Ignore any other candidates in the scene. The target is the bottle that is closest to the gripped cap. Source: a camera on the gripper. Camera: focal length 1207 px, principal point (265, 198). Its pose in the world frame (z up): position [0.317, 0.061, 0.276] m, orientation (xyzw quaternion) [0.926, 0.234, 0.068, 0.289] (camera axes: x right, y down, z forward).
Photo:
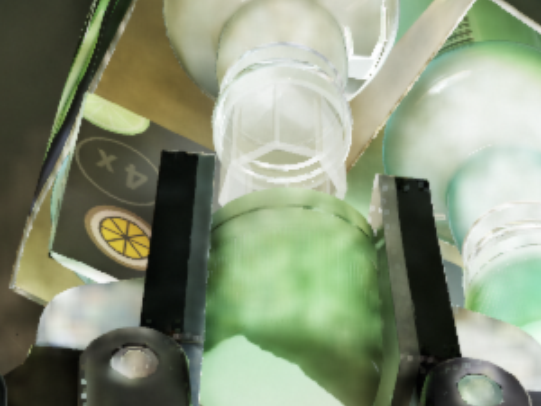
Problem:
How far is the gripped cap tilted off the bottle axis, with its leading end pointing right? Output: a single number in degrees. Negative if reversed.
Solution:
1

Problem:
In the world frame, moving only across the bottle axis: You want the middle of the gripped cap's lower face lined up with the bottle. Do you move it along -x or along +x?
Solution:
+x

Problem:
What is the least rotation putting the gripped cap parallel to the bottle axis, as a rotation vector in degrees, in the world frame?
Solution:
[-9, -5, 0]

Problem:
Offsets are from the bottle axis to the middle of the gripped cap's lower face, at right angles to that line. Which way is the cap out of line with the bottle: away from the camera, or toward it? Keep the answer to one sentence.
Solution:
It is out of line toward the camera.

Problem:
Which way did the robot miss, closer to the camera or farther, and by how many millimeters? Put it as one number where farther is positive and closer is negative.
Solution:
-9 mm

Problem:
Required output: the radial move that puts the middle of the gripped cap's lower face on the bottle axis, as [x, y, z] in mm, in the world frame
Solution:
[3.8, -8.3, 0.0]

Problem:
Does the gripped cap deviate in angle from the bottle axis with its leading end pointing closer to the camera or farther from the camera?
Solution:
Closer

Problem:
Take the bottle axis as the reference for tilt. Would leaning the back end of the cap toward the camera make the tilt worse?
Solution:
No

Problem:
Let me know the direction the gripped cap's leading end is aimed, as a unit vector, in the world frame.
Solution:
[-0.08, 0.16, -0.98]

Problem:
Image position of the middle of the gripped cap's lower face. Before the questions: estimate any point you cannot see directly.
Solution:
(287, 250)

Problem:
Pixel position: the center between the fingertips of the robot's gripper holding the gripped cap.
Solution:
(287, 219)

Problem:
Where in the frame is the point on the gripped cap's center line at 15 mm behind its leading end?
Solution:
(286, 335)

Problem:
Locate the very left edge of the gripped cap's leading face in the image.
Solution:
(197, 250)

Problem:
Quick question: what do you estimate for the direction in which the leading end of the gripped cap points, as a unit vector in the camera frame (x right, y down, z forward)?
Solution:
[0.02, -0.71, 0.71]

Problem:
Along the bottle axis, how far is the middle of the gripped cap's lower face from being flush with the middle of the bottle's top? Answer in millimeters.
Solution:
27 mm

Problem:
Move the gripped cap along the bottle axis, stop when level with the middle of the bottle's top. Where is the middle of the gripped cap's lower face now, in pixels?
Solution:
(286, 147)

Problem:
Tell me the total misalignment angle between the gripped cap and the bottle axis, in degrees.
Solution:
10
